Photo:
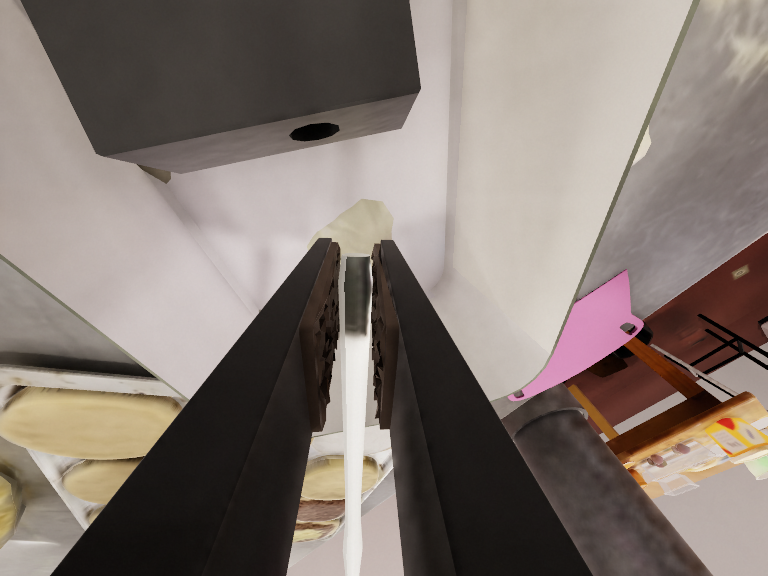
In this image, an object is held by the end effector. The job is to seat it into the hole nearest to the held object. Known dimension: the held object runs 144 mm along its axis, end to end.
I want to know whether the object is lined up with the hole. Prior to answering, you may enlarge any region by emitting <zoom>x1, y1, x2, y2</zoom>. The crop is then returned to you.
<zoom>200, 50, 540, 390</zoom>
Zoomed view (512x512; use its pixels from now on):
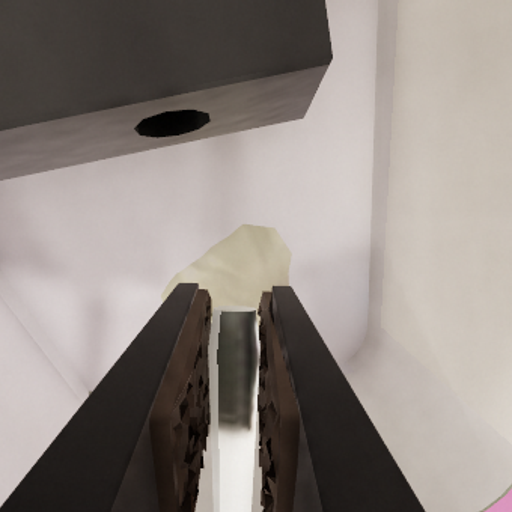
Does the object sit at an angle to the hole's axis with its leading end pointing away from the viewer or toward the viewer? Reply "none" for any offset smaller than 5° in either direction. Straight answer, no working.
none
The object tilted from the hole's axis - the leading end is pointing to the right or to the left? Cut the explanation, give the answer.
right
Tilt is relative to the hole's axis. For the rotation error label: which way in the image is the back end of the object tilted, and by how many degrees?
Left, 14°
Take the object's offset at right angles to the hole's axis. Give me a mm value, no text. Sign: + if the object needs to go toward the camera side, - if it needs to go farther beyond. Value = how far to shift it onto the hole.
1.7
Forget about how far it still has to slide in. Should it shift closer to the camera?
Yes
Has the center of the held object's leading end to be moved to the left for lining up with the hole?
yes
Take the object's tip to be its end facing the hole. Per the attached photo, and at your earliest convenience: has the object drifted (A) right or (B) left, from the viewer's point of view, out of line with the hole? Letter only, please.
A
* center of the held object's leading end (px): [234, 308]
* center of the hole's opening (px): [173, 124]
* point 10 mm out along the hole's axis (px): [190, 193]
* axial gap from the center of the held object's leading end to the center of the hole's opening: 3.01 cm
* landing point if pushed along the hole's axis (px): [190, 125]
